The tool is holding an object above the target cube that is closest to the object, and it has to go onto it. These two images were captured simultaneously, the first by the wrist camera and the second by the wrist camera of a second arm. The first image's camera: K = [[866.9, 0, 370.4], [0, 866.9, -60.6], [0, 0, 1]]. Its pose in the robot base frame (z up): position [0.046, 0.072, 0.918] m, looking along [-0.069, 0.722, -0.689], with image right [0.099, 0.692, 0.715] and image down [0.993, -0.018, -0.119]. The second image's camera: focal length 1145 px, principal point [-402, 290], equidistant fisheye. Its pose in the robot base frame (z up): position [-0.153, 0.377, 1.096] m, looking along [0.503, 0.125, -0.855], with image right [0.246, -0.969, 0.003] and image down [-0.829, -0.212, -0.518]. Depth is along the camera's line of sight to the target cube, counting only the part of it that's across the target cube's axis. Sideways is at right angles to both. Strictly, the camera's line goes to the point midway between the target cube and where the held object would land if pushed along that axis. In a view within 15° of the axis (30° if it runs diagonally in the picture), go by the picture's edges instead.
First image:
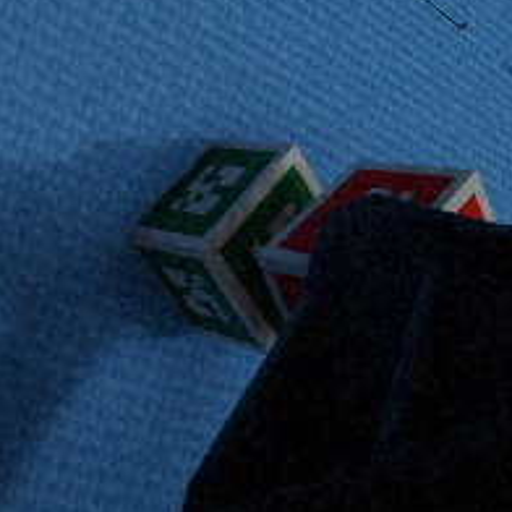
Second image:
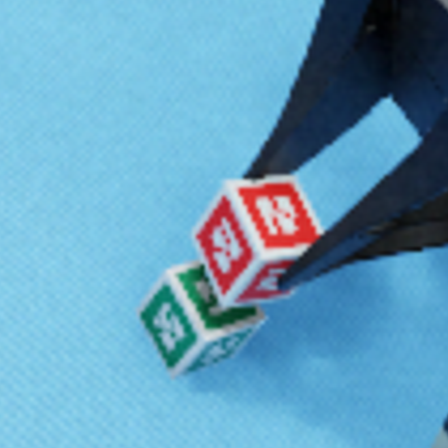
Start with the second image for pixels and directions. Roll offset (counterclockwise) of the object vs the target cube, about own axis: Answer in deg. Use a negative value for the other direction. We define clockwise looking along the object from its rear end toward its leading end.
-9
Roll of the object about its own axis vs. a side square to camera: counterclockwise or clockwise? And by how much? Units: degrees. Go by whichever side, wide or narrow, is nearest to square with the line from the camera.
clockwise, 33°
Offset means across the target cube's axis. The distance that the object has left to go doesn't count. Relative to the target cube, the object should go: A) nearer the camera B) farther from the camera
A
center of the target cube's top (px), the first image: [286, 248]
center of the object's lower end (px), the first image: [337, 270]
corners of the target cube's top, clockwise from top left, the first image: [295, 142], [359, 246], [276, 360], [200, 251]
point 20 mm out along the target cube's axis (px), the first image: [348, 260]
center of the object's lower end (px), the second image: [240, 265]
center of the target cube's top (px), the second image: [217, 294]
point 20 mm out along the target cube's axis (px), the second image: [240, 265]
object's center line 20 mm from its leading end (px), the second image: [263, 235]
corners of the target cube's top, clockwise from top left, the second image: [164, 269], [226, 249], [267, 318], [206, 342]
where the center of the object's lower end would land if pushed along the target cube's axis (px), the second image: [219, 290]
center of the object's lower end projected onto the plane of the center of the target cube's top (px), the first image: [282, 258]
